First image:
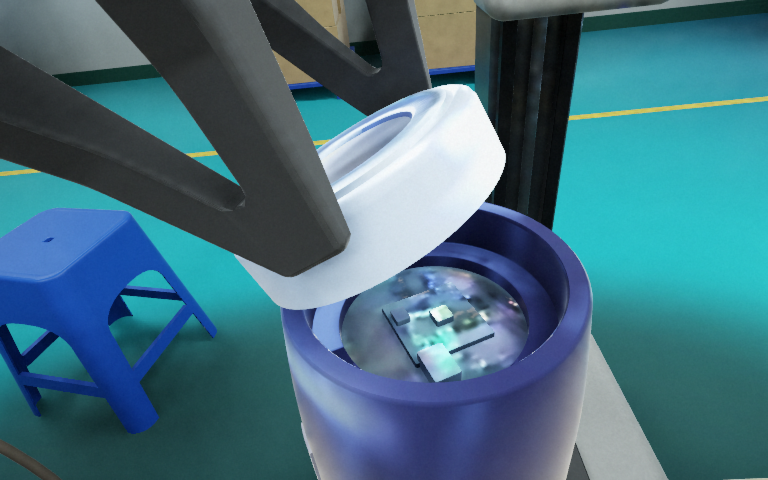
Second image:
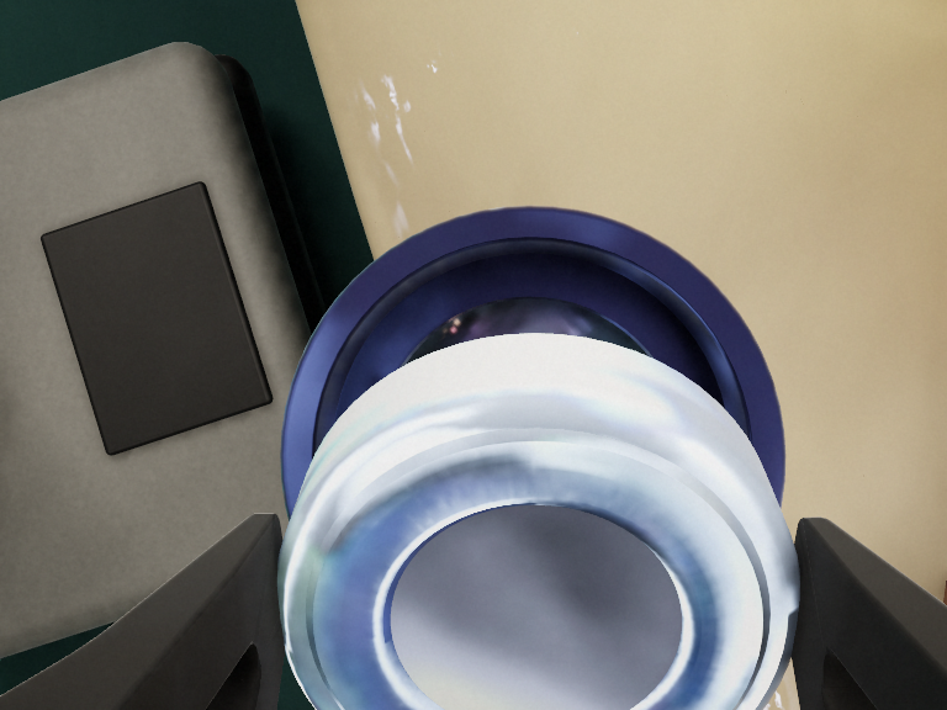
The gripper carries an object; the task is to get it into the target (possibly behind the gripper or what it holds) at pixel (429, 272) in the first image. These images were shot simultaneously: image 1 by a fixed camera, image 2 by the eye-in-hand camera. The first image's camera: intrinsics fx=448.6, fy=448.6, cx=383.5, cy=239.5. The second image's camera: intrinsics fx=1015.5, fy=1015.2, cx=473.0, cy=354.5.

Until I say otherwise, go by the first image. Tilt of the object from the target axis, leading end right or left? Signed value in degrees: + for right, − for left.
+26
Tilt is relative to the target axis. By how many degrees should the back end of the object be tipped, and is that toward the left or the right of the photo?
26°, toward the right.
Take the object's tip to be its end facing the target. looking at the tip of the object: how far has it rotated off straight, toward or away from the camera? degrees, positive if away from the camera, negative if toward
-9°
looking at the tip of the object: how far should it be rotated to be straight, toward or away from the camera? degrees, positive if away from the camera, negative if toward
+9°
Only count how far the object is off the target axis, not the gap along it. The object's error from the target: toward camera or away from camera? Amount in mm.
Away from camera, 3.0 mm.
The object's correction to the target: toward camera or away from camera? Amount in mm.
Toward camera, 3.0 mm.
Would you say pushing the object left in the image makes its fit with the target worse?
Yes
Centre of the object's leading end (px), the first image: x=379, y=213
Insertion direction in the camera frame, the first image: [0.10, 0.81, 0.58]
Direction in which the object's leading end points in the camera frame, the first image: [0.52, 0.76, 0.38]
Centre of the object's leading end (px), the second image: x=533, y=551
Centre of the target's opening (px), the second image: x=530, y=456
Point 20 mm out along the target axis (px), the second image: x=531, y=466
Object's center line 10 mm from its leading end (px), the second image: x=534, y=602
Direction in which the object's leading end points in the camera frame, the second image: [0.04, -0.42, 0.90]
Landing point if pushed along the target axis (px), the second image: x=532, y=533
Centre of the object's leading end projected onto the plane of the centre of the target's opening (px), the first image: x=386, y=268
